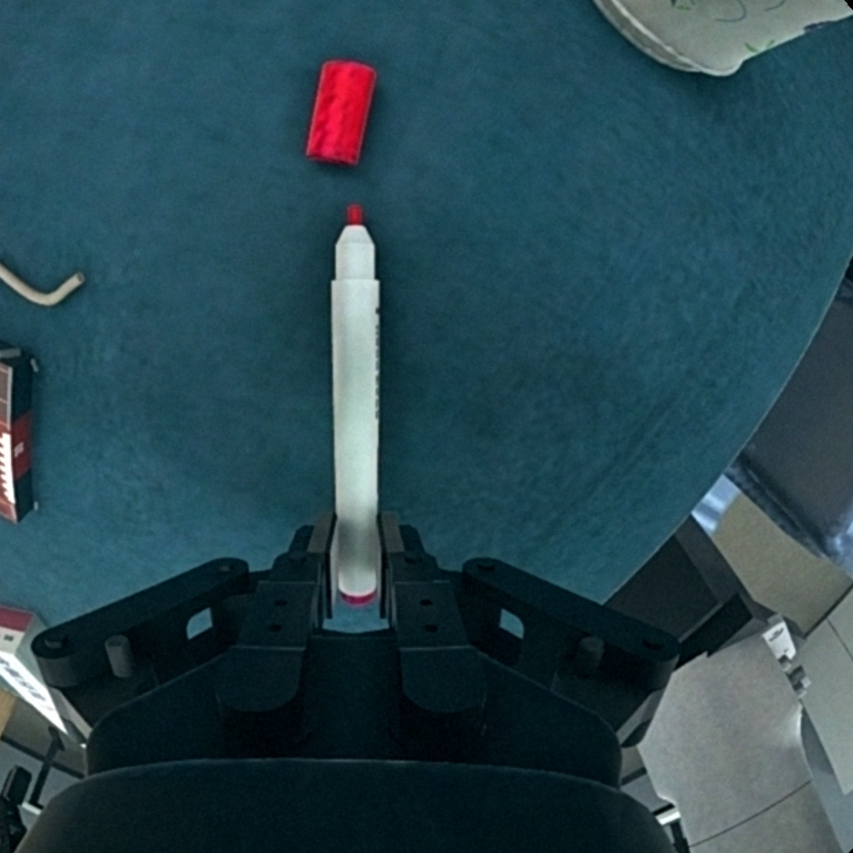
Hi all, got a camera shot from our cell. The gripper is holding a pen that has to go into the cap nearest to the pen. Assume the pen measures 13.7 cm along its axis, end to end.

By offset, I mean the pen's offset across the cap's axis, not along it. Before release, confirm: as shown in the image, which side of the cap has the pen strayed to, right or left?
Right
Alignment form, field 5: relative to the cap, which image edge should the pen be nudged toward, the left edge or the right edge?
Left edge
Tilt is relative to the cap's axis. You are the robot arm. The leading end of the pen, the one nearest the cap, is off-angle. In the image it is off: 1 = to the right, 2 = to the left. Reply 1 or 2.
2
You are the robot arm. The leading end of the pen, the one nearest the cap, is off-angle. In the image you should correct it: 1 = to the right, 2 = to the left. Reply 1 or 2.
1
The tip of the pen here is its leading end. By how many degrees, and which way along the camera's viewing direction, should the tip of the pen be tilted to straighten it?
15.5° toward the camera
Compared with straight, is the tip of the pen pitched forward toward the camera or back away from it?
The tip is pitched back away from the camera.
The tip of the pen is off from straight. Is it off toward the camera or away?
away
